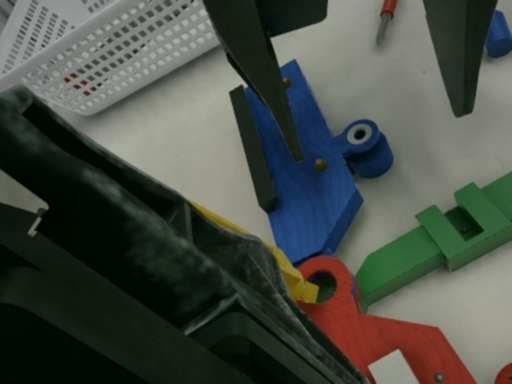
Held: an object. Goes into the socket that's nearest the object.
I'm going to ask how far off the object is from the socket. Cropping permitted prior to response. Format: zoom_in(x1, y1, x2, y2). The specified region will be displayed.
zoom_in(250, 250, 370, 370)
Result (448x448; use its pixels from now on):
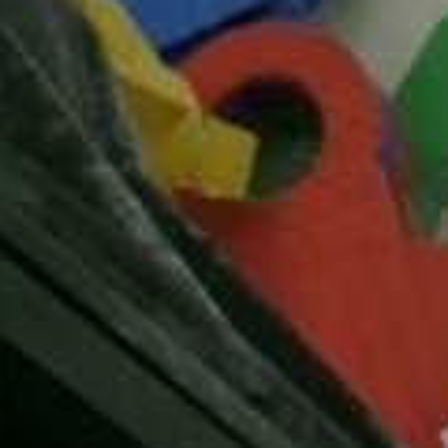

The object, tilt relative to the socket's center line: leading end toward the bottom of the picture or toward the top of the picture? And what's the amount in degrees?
Up, 5.8 degrees

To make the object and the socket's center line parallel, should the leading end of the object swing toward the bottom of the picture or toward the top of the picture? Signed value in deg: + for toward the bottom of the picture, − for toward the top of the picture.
5.8

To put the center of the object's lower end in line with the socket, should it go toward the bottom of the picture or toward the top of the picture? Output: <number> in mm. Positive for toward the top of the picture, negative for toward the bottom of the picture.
7

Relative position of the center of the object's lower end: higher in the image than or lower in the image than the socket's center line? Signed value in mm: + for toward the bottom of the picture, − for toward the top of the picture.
7

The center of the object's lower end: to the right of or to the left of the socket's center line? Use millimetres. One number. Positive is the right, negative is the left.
-4

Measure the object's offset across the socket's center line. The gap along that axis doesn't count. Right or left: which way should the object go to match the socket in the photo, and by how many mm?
Right, 4 mm

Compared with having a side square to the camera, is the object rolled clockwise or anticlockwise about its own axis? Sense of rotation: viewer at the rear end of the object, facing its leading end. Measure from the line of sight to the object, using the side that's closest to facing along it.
Anticlockwise

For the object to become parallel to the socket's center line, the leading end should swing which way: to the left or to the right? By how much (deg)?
Left, 6.2 degrees

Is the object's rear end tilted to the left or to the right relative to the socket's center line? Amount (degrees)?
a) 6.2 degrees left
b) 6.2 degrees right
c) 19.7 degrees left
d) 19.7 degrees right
a

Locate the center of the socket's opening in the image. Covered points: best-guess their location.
(260, 134)

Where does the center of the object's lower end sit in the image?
(212, 164)

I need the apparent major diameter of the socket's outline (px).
131 px

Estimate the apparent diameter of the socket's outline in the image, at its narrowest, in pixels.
117 px

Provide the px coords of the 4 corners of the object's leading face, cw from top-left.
(178, 128), (261, 147), (248, 201), (165, 180)

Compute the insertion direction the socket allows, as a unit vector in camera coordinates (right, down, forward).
[0.47, 0.50, 0.72]

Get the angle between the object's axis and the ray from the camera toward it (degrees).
30.6 degrees

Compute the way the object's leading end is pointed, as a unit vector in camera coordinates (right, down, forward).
[0.56, 0.38, 0.73]

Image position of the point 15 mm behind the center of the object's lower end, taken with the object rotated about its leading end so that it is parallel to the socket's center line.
(168, 127)

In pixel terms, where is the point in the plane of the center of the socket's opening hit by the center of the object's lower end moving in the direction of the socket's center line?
(240, 187)
